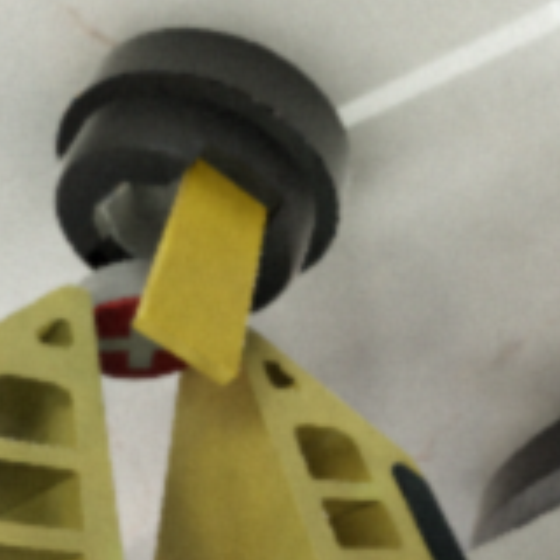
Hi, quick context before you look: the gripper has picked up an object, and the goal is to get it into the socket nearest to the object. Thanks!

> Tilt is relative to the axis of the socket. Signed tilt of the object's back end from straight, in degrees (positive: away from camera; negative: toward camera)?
-8°
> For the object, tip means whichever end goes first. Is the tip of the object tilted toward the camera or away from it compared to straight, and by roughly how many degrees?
Away from the camera, 8°
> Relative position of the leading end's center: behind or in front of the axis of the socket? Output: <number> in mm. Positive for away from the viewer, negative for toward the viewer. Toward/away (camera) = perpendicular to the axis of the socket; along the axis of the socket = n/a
0.4
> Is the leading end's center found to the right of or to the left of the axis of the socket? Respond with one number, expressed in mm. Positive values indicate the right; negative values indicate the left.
0.2
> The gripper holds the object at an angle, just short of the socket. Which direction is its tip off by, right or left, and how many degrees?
Left, 24 degrees
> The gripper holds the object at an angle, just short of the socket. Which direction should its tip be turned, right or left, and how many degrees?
Right, 24 degrees
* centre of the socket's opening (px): (162, 248)
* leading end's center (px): (138, 302)
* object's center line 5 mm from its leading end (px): (140, 328)
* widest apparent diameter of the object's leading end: 139 px
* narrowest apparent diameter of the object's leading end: 82 px
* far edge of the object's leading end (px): (123, 340)
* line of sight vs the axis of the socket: 54 deg
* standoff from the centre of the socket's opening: 11.4 mm
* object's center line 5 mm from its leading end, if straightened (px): (126, 326)
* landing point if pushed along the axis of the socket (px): (162, 249)
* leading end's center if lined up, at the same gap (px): (137, 300)
